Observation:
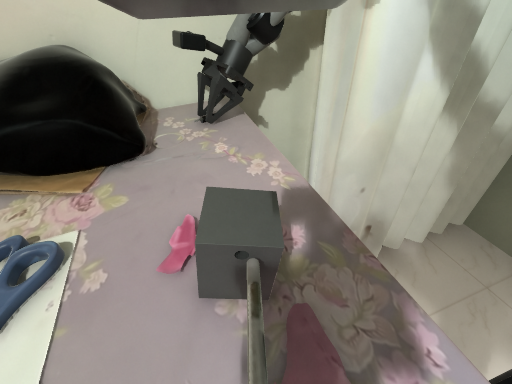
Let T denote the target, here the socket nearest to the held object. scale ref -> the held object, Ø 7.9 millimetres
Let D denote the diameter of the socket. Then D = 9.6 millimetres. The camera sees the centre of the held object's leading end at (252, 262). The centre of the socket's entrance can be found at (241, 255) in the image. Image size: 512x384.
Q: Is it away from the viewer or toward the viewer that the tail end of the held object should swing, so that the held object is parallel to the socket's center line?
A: Away
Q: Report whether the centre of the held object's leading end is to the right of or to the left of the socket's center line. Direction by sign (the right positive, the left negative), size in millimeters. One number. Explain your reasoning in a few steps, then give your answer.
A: Leading end at (252, 262), socket at (241, 255)
Gap along the axis ≈ 5.8 mm
Pushed straight in, it lands at (252, 255)
Its miss has a component of 11.0 px to the right
Scale that way ≈ 1.51 px/mm
Offset = 11.0 / 1.51 = 7.3 mm
=> 7.3
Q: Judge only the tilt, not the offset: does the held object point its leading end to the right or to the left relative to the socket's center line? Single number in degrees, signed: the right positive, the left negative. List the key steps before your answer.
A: Leading end at (252, 262)
50 mm back along its center line: (256, 338)
If it were straight, that would be at (254, 351)
The difference has a component of 0.9 px to the right
At about 2.12 px/mm, that's 0.9 / 2.12 = 0.4 mm
Its tail end leans asin(0.4 / 50) = 0° that way
=> 0
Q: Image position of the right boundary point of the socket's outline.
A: (249, 255)
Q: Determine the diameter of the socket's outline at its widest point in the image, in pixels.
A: 15 px
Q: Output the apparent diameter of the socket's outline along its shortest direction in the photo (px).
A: 9 px
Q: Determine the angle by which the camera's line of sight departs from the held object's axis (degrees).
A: 42 deg
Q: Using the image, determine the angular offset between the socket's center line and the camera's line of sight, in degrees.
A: 54 deg
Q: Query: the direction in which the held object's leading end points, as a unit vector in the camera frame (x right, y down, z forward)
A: [-0.04, -0.43, 0.90]
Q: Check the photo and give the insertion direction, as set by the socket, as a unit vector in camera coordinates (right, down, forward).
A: [-0.03, -0.63, 0.77]
